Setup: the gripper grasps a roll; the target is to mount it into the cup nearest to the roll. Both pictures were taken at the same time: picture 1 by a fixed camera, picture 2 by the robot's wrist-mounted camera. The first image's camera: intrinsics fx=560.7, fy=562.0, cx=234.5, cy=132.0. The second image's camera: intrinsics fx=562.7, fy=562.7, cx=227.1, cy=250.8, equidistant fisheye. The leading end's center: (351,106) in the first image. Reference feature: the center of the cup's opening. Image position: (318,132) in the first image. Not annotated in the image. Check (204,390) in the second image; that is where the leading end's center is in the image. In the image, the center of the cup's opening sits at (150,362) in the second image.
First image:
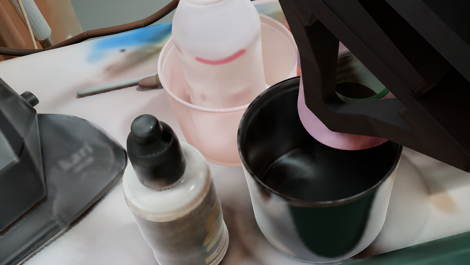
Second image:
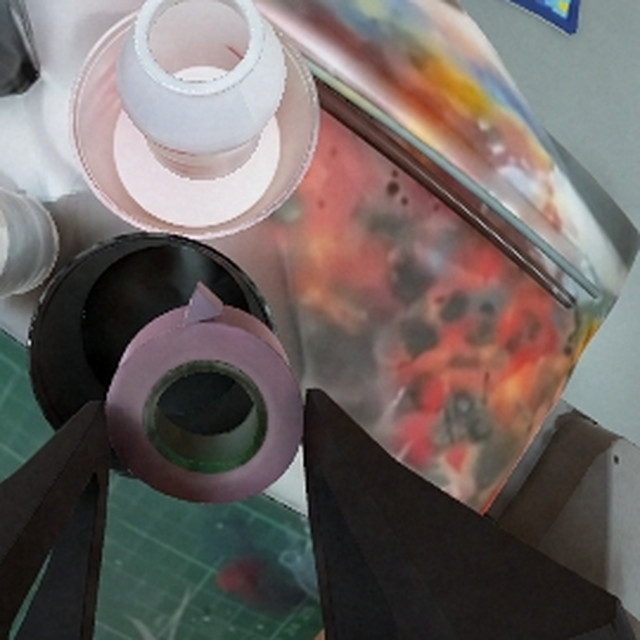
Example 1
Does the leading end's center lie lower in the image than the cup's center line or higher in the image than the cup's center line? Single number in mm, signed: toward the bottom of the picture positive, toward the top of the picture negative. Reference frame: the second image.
+5.1

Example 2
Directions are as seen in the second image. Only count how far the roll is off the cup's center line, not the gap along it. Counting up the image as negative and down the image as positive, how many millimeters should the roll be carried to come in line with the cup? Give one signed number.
-5.1 mm

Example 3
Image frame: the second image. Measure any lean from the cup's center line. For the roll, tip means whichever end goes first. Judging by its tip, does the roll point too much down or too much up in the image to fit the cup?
up
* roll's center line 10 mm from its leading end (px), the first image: (353,90)
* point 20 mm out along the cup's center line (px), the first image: (318,99)
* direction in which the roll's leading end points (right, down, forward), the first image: [0.07, 0.57, 0.82]
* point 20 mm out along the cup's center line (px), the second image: (141,381)
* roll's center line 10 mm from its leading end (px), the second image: (204,404)
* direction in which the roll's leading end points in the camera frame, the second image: [-0.03, -0.09, 1.00]
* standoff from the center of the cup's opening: 7.5 mm
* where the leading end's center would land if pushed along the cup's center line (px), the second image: (205,382)
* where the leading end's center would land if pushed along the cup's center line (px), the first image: (350,118)
